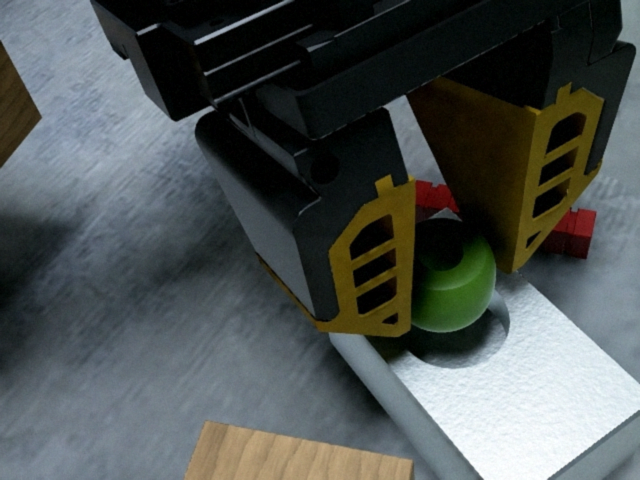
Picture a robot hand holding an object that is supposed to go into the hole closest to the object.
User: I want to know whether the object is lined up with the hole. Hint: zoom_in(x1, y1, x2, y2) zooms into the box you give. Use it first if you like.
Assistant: zoom_in(340, 170, 580, 410)
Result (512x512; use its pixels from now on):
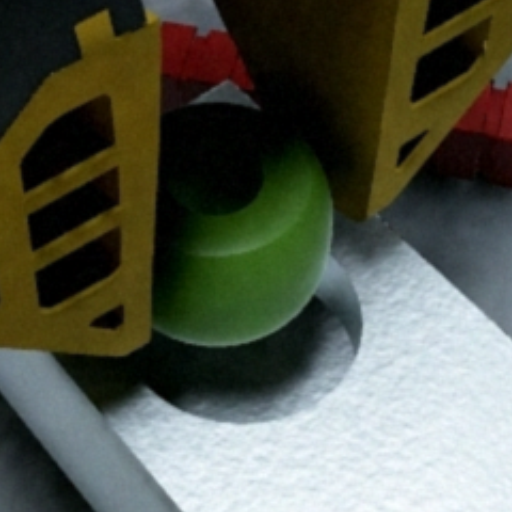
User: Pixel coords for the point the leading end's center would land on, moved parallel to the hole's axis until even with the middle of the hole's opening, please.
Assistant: (214, 288)
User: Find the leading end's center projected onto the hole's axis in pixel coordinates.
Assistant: (238, 296)
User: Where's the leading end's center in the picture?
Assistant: (214, 267)
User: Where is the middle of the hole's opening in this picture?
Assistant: (238, 317)
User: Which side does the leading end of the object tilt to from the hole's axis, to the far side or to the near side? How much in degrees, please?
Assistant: Far side, 1 degree
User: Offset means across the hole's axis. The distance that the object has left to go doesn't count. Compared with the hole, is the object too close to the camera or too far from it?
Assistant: Too far
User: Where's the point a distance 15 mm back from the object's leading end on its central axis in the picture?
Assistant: (214, 199)
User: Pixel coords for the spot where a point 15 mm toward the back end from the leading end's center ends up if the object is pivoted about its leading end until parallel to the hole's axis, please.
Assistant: (213, 197)
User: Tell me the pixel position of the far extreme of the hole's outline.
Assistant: (237, 219)
